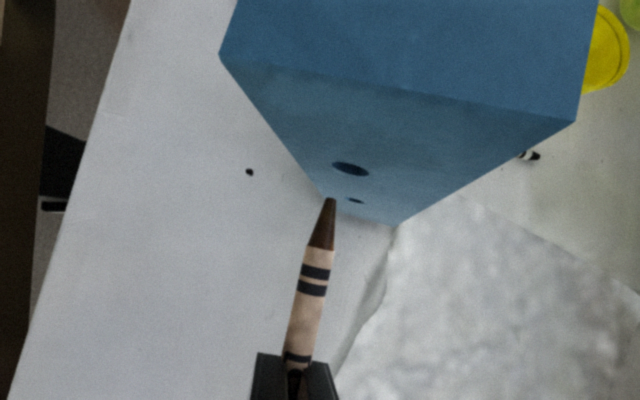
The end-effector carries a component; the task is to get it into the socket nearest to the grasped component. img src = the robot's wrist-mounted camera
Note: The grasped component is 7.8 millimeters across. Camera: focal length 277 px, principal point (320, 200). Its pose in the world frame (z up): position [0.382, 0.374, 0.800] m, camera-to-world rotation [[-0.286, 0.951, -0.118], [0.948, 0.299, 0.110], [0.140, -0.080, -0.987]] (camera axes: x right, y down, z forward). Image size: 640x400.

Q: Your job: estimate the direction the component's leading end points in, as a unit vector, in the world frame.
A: [-1.00, -0.07, -0.02]
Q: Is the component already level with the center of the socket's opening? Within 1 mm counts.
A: no
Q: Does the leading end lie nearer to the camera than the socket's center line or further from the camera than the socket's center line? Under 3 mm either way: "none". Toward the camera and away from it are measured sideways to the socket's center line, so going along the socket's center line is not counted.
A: further
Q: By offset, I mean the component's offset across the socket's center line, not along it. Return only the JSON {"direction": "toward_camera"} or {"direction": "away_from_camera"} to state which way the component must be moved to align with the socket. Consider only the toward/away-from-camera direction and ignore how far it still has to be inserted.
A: {"direction": "toward_camera"}
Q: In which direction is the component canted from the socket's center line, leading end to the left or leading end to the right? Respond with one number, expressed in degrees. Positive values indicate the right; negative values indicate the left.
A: -4.1
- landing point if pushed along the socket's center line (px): (338, 173)
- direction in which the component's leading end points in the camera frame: [0.22, -0.97, 0.13]
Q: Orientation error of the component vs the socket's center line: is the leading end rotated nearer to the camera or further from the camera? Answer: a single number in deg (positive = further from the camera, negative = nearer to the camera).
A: +0.6
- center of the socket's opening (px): (350, 169)
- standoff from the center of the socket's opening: 7.1 mm
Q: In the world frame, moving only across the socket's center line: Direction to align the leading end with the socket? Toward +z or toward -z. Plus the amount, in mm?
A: 8.4 mm +z
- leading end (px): (331, 198)
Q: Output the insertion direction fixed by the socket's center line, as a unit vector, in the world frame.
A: [-1.00, 0.00, 0.00]
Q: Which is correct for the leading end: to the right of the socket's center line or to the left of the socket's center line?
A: left
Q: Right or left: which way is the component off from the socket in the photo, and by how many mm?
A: Left, 2.5 mm
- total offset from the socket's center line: 8.4 mm
